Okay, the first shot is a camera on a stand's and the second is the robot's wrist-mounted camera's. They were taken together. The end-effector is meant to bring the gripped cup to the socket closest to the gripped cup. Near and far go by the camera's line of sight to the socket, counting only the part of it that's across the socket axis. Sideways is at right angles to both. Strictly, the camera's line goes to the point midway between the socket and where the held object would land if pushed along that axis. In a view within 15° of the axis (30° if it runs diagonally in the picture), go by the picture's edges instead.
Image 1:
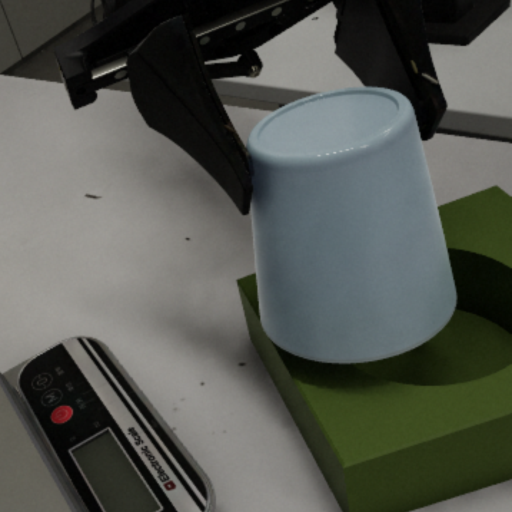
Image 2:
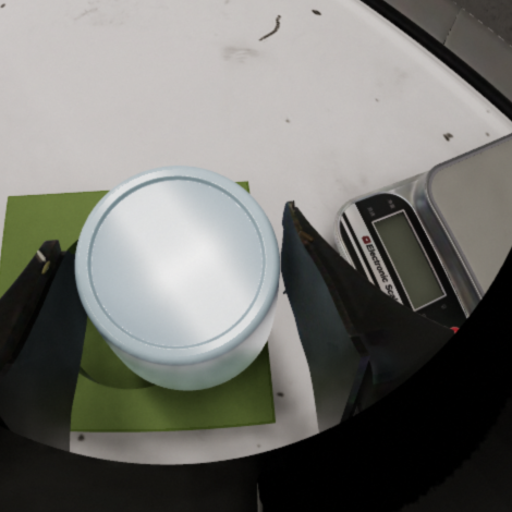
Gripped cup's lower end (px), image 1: (353, 303)
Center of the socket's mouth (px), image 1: (424, 310)
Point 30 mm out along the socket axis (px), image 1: (423, 255)
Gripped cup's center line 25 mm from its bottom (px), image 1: (345, 252)
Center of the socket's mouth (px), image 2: (129, 300)
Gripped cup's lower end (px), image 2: (187, 301)
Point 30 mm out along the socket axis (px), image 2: (118, 281)
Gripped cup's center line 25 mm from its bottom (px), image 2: (184, 292)
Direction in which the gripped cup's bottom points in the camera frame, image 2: [0.04, 0.41, 0.91]
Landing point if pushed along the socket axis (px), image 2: (188, 309)
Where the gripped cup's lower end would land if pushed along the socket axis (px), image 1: (355, 324)
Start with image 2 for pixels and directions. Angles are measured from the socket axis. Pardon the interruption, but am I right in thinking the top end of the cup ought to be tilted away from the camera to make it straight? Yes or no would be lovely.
Yes
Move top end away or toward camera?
away
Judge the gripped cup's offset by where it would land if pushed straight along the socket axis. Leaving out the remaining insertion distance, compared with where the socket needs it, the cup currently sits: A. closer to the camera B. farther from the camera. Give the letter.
A
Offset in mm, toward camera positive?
13.2 mm
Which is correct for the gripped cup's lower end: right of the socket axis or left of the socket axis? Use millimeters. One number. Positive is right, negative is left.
23.8
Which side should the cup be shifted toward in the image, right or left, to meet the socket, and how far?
Left, 23.8 mm
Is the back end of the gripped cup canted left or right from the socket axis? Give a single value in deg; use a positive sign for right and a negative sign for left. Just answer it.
-2.5
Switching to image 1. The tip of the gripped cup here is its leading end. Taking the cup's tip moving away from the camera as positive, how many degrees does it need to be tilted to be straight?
6.5°
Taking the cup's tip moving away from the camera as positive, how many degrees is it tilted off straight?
-6.5°
